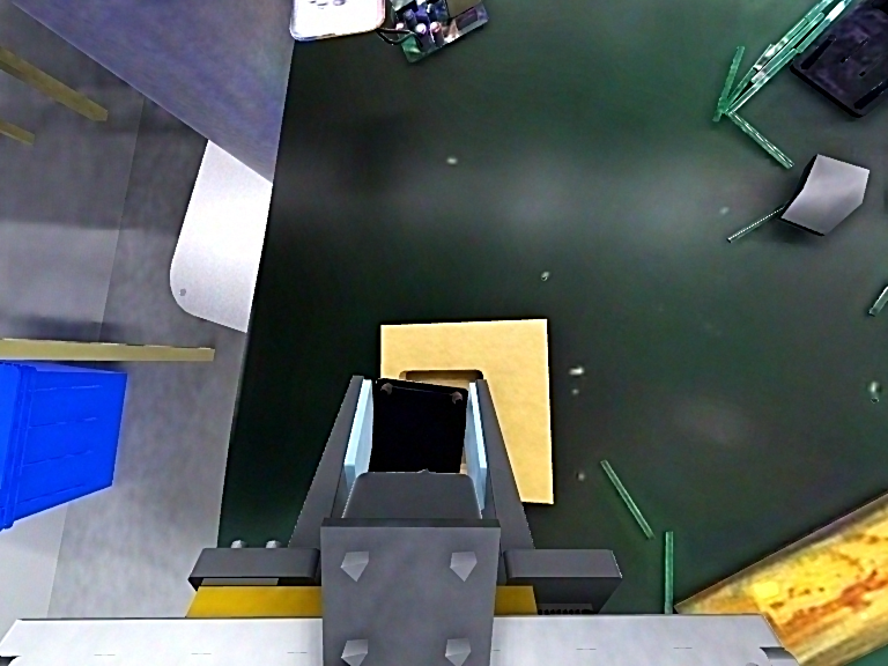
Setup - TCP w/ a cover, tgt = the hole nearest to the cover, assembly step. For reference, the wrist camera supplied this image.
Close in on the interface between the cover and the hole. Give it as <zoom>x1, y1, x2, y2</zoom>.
<zoom>290, 330, 510, 550</zoom>
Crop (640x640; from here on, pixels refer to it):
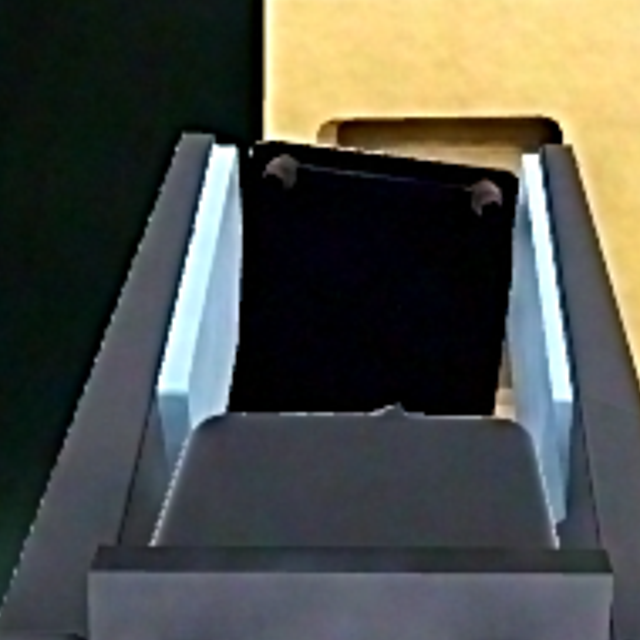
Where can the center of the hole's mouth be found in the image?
(437, 258)
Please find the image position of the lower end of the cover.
(367, 305)
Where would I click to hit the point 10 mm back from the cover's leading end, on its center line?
(365, 324)
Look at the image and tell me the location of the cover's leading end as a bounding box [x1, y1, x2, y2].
[206, 133, 526, 476]
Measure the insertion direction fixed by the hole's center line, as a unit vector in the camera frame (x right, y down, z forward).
[0.23, 0.08, 0.97]
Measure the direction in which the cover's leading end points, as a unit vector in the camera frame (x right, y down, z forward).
[-0.04, 0.02, 1.00]
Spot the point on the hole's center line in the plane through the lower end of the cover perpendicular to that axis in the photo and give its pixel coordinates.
(394, 284)
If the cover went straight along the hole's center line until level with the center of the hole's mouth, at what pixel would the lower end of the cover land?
(414, 275)
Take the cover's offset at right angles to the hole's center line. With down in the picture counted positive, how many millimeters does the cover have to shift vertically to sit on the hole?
-3.0 mm
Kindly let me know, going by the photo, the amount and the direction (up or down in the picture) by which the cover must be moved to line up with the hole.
Up, 3.0 mm
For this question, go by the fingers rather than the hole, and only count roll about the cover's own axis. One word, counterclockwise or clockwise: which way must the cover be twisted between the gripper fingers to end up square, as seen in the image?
counterclockwise
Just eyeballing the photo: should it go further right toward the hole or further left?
It should go further right.
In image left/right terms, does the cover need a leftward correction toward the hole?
No
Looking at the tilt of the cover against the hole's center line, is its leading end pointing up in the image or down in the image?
up
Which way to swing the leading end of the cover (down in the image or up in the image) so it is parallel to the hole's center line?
down
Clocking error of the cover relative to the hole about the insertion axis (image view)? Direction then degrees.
CW 9 deg
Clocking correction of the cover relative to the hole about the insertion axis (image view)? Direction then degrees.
CCW 9 deg
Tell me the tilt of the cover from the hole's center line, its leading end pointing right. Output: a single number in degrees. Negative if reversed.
-15
